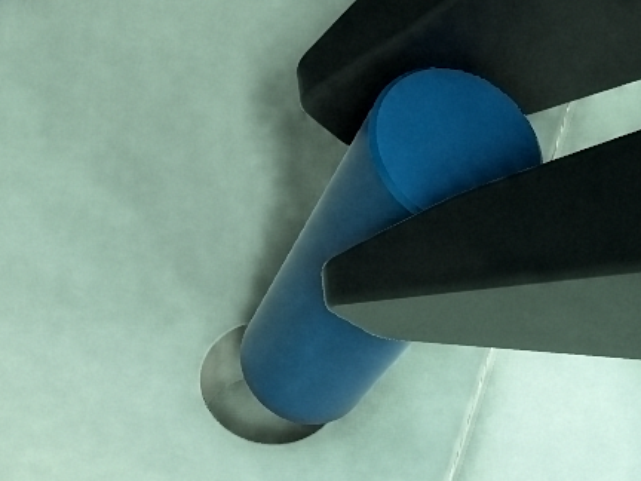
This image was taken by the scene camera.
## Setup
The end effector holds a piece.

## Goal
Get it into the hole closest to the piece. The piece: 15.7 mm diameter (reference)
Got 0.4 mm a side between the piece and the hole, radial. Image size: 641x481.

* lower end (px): x=304, y=362
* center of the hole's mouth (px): x=271, y=380
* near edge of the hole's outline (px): x=262, y=442
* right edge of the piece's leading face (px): x=367, y=378
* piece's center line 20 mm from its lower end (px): x=355, y=292
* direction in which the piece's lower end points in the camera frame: [-0.34, 0.28, 0.90]
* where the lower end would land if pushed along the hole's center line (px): x=301, y=381
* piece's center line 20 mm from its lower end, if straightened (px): x=321, y=265

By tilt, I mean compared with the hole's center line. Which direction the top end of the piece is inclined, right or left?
It is inclined to the right.

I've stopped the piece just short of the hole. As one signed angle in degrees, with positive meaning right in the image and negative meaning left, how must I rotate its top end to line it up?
-11°

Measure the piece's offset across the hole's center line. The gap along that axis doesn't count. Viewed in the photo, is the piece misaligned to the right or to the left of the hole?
Right

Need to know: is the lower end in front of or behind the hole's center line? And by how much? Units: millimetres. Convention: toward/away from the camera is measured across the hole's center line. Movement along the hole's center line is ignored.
0.6 mm behind

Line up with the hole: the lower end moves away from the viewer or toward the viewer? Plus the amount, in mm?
0.6 mm toward

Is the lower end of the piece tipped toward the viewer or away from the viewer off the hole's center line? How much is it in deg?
7° away

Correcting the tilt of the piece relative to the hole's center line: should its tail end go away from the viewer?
yes
